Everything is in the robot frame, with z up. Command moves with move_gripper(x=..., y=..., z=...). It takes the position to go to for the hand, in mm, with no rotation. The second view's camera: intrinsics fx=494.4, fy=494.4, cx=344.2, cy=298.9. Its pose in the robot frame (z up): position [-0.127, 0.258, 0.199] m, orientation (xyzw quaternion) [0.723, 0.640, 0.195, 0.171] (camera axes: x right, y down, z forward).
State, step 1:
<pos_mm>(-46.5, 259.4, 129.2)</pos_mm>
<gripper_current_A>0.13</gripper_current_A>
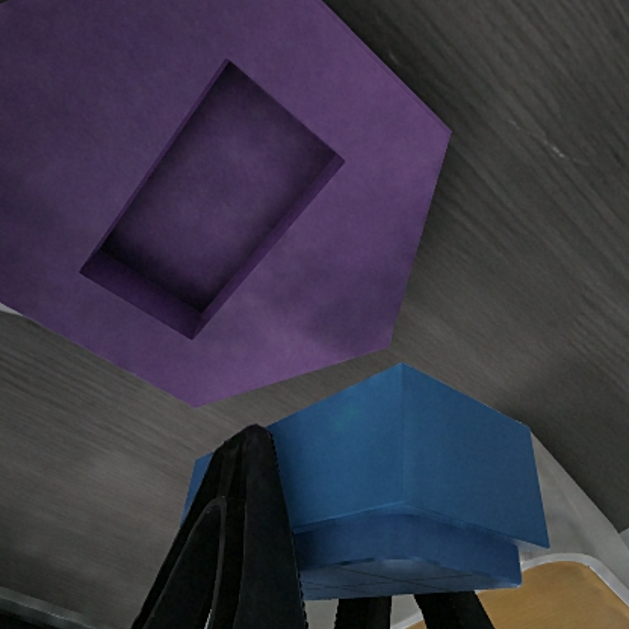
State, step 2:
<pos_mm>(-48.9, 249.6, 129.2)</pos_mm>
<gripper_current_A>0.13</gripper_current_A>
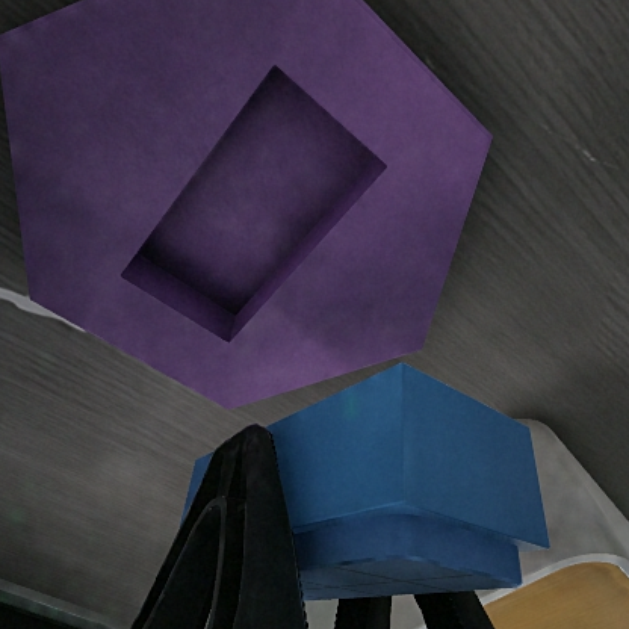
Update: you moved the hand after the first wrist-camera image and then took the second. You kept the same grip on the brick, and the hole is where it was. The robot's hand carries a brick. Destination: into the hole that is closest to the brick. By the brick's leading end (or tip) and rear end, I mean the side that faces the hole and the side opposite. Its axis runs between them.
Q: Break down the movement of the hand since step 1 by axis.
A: (-2.4, -9.8, 0.0)

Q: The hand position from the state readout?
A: (-48.9, 249.6, 129.2)

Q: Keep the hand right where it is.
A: move_gripper(x=-48.9, y=249.6, z=129.2)

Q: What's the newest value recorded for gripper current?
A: 0.13 A
